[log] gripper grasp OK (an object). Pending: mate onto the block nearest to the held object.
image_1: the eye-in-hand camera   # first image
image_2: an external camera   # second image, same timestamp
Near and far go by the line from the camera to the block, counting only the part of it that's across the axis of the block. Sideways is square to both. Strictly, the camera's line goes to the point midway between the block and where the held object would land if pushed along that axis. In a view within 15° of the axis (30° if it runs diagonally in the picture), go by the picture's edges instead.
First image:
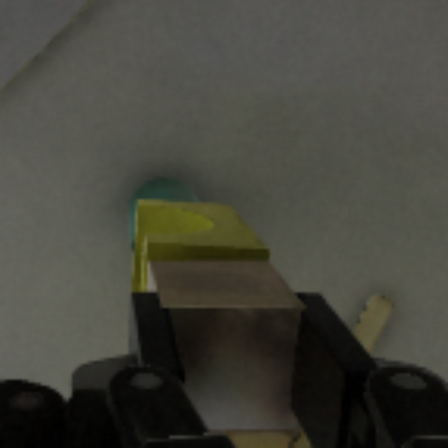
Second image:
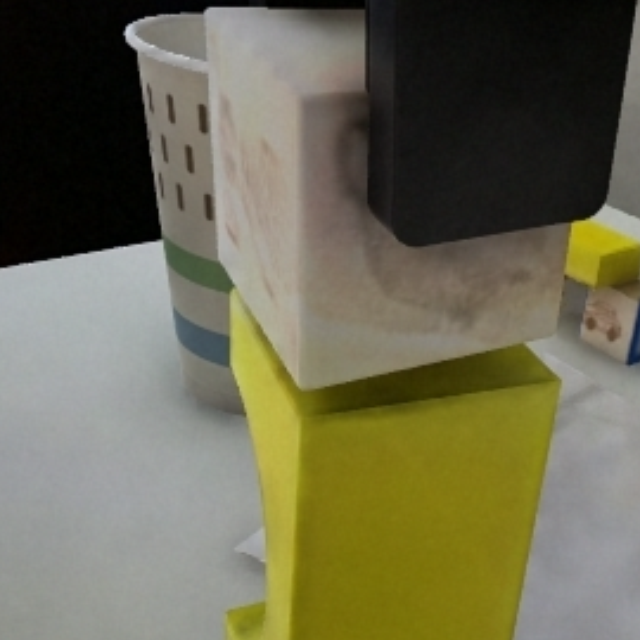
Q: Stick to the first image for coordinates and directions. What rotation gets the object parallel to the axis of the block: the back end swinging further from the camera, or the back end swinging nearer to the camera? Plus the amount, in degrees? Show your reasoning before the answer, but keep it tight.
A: Leading end at (205, 316)
20 mm back along its center line: (221, 352)
If it were straight, that would be at (216, 346)
The difference has a component of 7.8 px further from the camera
At about 4.4 px/mm, that's 7.8 / 4.4 = 1.8 mm
Its back end leans asin(1.8 / 20) = 5° that way, so its leading end points nearer to the camera
So: 5 degrees nearer
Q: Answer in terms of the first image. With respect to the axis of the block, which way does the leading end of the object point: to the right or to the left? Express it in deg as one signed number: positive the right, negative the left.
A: -1
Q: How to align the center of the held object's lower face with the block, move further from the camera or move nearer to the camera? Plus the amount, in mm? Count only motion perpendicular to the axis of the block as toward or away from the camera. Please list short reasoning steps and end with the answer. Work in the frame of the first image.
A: The first image: leading end at (205, 316), block at (202, 304)
The second image: leading end at (382, 298), block at (391, 332)
Let g be the gap along the axis, d the offset away from the first image's camera, and s the offset to the right in the first image
s ≈ -0.4 mm
In the first image it looks 3.0 mm out along the axis: 0.32 g + 0.95 d = 3.0
In the second image it looks 3.7 mm out along the axis: 0.89 g - 0.34 d - 0.3 s = 3.7
Solving: g = 4.6 mm, d = 1.6 mm
So: 1.6 mm nearer
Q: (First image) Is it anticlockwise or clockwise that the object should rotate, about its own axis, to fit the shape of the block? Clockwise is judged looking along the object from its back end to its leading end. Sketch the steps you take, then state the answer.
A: Across its leading end, its midline runs from (145, 316) to (265, 316)
Matched to the block, that would run from (145, 314) to (264, 318)
So it's rolled about 3° anticlockwise
So: Clockwise
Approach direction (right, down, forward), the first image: [0.04, -0.26, 0.96]
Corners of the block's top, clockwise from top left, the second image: (228, 287), (454, 271), (566, 380), (300, 418)
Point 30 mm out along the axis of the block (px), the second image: (417, 68)
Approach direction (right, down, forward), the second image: [-0.16, 0.90, 0.41]
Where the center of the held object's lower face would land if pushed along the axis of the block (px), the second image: (379, 335)
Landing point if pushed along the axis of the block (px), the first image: (203, 310)
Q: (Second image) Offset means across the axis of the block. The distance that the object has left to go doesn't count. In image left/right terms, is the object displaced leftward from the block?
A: Yes
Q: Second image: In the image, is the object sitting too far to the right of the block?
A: No
